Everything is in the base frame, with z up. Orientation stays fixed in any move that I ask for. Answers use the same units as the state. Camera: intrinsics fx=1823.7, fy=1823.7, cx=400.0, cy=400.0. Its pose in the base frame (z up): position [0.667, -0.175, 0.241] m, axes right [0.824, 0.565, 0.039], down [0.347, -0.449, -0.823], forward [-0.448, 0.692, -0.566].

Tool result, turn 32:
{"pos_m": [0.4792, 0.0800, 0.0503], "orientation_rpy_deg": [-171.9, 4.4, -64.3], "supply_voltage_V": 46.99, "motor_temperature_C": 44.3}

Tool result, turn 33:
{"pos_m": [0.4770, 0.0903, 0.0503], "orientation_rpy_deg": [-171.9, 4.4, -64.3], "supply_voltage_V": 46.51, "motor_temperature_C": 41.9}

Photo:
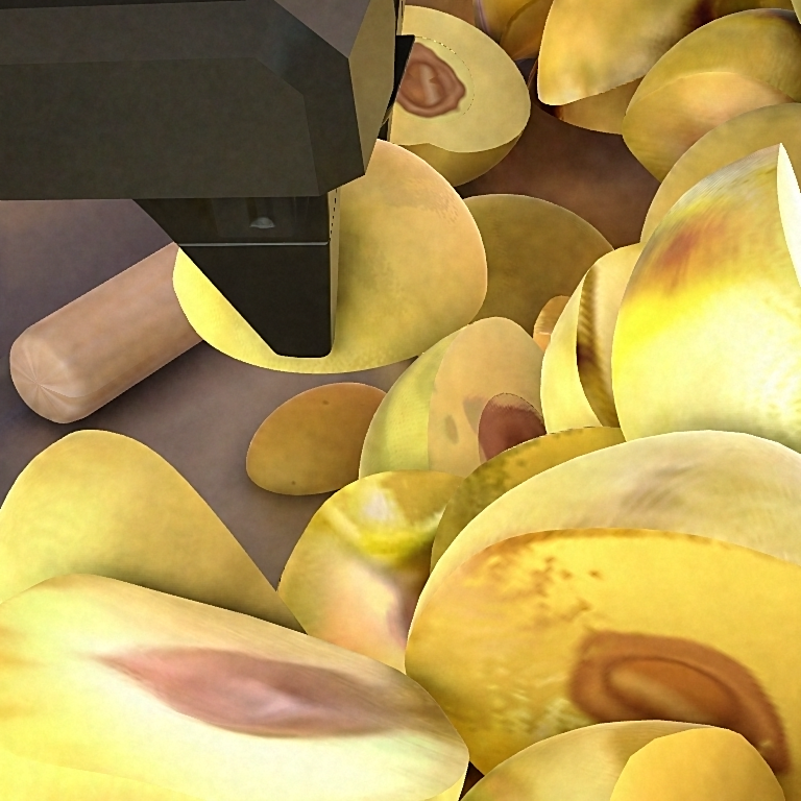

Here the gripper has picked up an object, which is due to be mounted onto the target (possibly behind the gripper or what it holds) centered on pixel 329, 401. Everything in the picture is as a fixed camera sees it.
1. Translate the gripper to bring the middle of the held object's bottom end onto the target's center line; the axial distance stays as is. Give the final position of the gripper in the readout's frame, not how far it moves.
[0.4750, 0.0927, 0.0503]
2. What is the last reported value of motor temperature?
41.9 C
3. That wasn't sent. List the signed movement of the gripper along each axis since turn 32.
[-0.0022, 0.0103, 0.0000]
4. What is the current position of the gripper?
[0.4770, 0.0903, 0.0503]
